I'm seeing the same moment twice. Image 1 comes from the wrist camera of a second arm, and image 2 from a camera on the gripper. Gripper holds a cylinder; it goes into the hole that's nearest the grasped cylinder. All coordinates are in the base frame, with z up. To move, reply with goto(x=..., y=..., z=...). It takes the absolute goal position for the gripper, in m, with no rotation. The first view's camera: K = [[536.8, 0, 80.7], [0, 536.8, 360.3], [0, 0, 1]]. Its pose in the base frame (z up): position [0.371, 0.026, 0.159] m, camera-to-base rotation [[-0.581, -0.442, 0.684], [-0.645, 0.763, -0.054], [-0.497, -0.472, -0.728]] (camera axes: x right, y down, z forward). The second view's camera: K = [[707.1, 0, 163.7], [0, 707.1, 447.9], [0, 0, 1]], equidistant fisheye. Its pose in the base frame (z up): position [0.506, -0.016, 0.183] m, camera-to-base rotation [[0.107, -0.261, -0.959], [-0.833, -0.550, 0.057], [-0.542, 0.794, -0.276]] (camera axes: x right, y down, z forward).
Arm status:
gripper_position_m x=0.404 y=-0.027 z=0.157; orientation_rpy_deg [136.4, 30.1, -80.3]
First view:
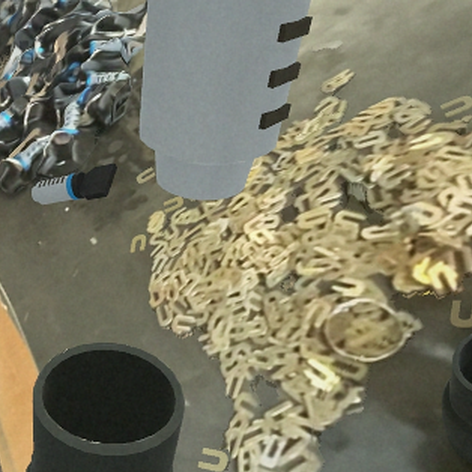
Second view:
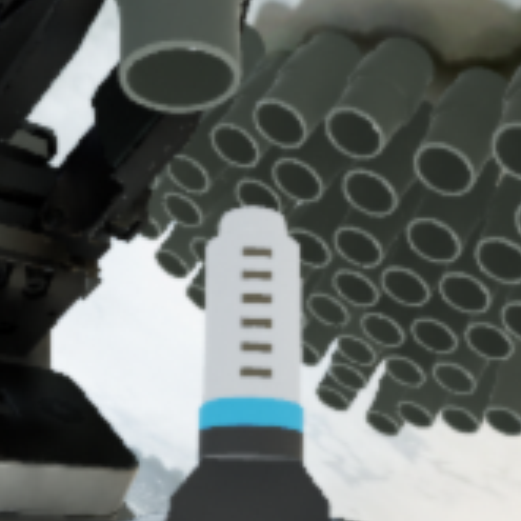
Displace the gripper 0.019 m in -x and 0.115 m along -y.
goto(x=0.385, y=-0.142, z=0.157)
